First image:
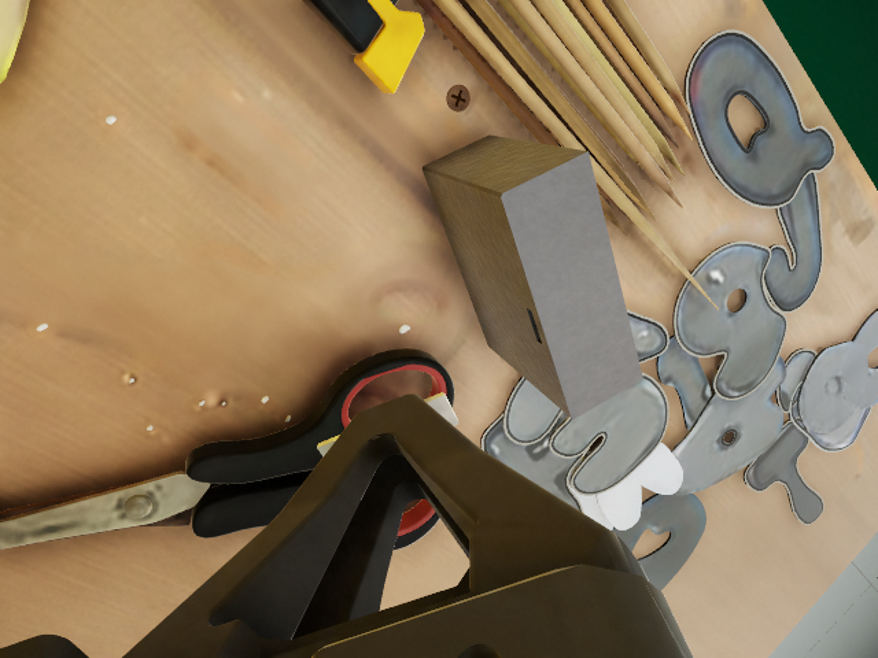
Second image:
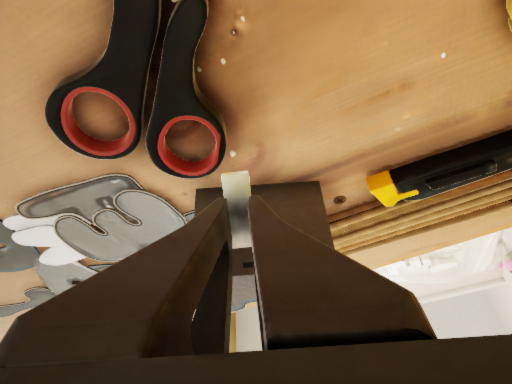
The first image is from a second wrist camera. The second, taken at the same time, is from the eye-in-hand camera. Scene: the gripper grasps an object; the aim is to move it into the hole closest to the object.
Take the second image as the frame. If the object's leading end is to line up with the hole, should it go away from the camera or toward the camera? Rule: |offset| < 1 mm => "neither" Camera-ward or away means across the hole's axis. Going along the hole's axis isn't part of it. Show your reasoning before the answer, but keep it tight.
The second image: leading end at [243, 246], hole at [254, 264]
The first image: leading end at [452, 407], hole at [534, 326]
Let g be the gap along the axis, d the offset away from the second image's camera, and s the offset to the right in the second image
s ≈ -3.4 mm
In the second image it looks 6.2 mm out along the axis: 0.5 g + 0.87 d + 0.02 s = 6.2
In the first image it looks 23.8 mm out along the axis: 0.95 g + 0.27 d - 0.15 s = 23.8
Solving: g = 26.9 mm, d = -8.2 mm
Final answer: away

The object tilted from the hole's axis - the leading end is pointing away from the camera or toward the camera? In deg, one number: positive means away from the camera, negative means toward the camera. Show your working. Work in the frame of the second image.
If it were straight, the object would be seen about 33° from end-on
It's seen about 46° from end-on
Its back end leans 46 - 33 = 13° away from the camera, so its leading end points toward the camera
Final answer: -13

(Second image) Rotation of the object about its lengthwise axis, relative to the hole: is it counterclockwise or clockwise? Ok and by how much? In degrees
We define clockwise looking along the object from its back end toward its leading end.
clockwise, 1°
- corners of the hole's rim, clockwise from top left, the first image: [526, 307], [531, 311], [542, 344], [537, 340]
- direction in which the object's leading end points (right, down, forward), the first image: [0.92, -0.39, -0.05]
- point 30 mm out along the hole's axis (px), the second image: [251, 220]
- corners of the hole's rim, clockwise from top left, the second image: [242, 262], [265, 261], [266, 266], [243, 267]
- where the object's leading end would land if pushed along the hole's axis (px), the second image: [247, 283]
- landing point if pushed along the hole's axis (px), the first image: [556, 350]
